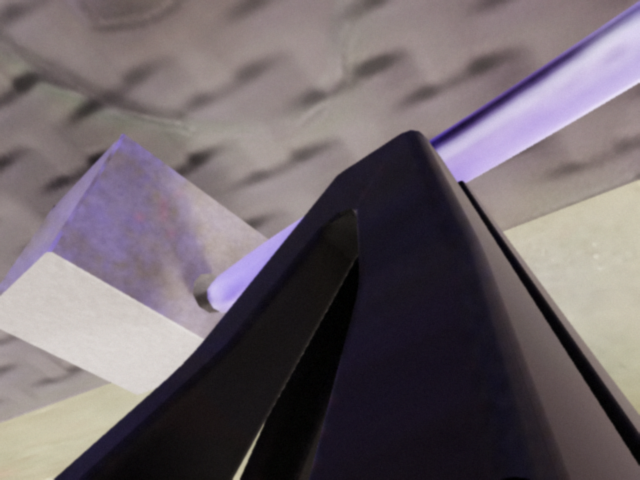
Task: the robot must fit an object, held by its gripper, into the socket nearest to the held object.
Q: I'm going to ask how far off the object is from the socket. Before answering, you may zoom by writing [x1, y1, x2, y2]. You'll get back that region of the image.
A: [150, 240, 260, 350]
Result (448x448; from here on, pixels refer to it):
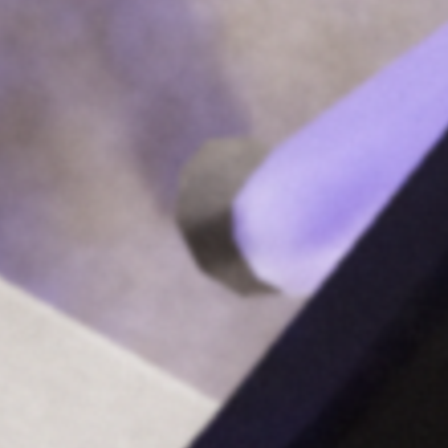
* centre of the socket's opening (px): (252, 217)
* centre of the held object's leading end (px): (279, 239)
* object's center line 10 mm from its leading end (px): (420, 152)
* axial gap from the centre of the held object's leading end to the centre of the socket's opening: 0.0034 m
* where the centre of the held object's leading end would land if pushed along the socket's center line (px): (235, 262)
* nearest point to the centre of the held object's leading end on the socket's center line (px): (295, 193)
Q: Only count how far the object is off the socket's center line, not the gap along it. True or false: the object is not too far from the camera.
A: True
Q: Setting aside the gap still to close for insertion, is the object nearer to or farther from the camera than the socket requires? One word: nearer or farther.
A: nearer
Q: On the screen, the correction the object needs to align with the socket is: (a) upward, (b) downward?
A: (a) upward
